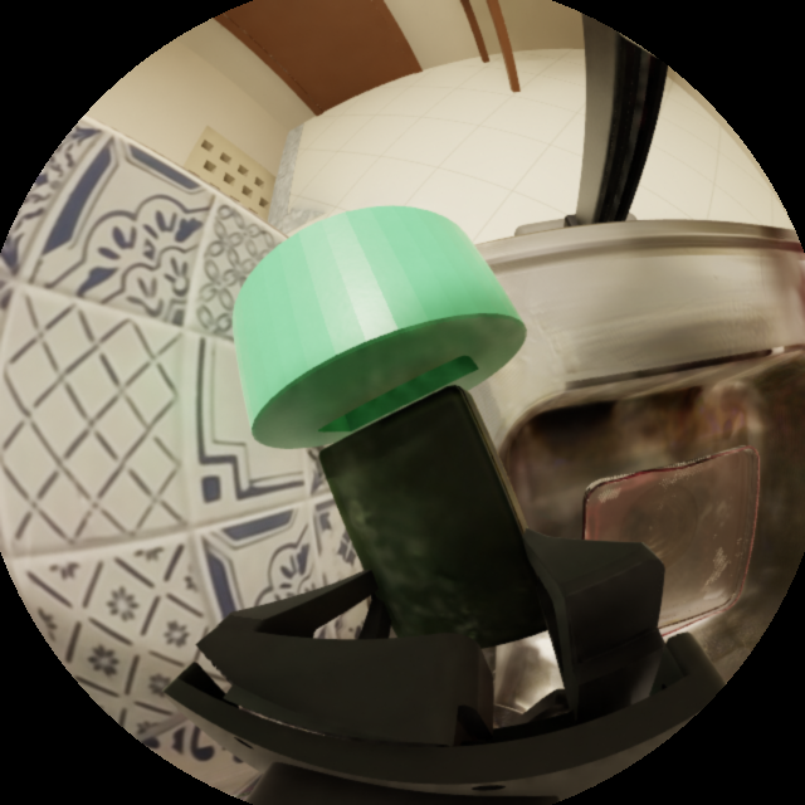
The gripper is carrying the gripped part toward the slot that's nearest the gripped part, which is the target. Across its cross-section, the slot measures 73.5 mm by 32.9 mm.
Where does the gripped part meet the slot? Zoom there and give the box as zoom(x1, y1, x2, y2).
zoom(120, 250, 510, 640)
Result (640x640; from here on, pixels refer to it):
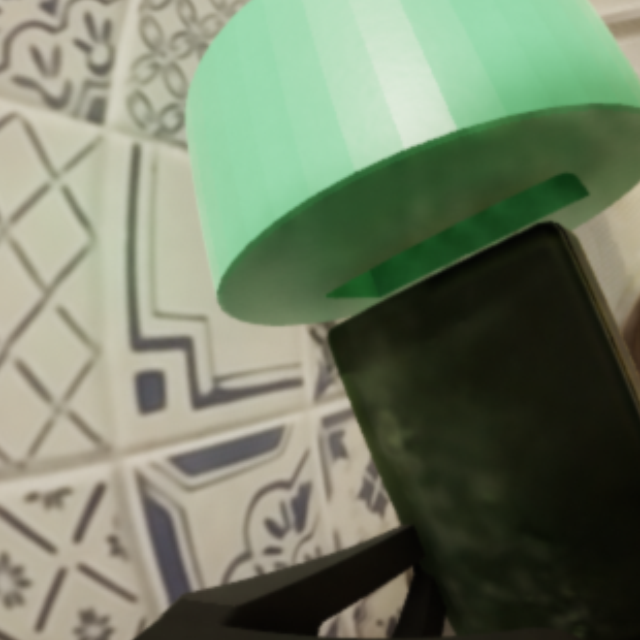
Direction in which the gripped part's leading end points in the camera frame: [-0.38, -0.90, 0.23]
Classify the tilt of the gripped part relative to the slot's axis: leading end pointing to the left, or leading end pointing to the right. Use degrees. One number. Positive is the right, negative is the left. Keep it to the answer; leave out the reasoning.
-1.0
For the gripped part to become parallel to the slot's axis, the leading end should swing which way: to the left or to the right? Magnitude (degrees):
1.0° right
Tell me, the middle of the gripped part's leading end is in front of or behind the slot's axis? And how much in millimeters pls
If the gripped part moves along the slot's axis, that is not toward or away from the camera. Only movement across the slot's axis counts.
Unclear from this view: somewhere between 5.0 mm in front and 5.0 mm behind. I'd look again from closer, or from another side.
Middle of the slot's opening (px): (454, 245)
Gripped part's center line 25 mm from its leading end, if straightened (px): (478, 370)
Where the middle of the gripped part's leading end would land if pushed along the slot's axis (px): (432, 251)
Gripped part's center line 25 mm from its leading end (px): (480, 369)
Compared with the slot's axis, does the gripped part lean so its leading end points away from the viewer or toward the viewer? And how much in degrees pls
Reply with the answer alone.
0.2° away
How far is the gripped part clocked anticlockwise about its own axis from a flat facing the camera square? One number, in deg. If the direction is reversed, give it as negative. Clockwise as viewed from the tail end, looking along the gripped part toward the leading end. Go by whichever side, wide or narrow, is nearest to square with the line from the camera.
22.7
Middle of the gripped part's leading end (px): (442, 278)
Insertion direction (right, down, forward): [-0.36, -0.90, 0.22]
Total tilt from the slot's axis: 1.0°
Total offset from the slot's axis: 6.5 mm
